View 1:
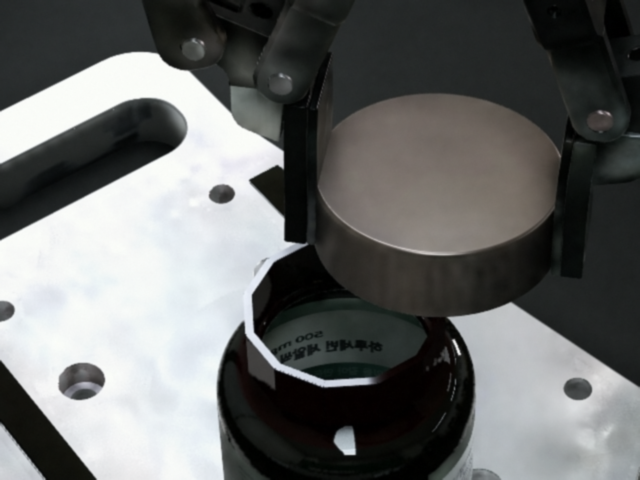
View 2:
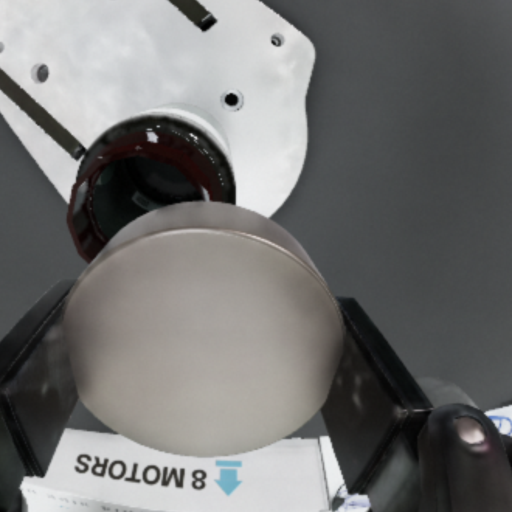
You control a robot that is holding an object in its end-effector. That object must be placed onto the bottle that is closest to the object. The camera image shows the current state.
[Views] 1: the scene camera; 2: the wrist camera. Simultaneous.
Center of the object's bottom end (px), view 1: (436, 232)
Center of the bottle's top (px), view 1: (343, 307)
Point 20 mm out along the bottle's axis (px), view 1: (342, 251)
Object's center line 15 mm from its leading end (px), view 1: (438, 180)
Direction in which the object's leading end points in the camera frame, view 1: [0.00, 0.75, 0.67]
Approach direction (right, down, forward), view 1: [0.02, 0.67, 0.74]
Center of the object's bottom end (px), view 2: (203, 320)
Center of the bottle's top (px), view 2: (137, 225)
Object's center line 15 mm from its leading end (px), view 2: (200, 362)
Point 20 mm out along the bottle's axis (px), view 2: (122, 255)
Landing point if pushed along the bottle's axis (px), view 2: (208, 247)
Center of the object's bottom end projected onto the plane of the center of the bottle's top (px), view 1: (434, 338)
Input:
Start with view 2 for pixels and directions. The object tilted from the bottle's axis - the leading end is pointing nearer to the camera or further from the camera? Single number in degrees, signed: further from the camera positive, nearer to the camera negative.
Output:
6.2
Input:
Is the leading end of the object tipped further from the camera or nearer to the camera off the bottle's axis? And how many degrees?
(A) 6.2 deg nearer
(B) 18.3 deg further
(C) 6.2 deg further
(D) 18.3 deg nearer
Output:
C
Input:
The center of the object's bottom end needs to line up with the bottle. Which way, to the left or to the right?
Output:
Left
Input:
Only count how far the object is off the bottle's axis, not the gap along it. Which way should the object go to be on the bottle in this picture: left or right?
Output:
left
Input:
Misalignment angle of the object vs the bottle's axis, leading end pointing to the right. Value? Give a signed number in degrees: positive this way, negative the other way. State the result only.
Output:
1.4
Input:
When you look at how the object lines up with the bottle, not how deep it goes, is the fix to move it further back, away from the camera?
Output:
No
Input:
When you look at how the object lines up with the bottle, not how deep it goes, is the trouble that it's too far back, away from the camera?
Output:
Yes
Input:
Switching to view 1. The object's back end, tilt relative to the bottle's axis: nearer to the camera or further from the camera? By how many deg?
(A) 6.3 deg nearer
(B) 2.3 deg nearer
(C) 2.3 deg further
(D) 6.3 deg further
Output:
D
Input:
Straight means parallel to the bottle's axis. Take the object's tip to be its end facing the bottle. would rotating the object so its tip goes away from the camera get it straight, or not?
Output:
yes
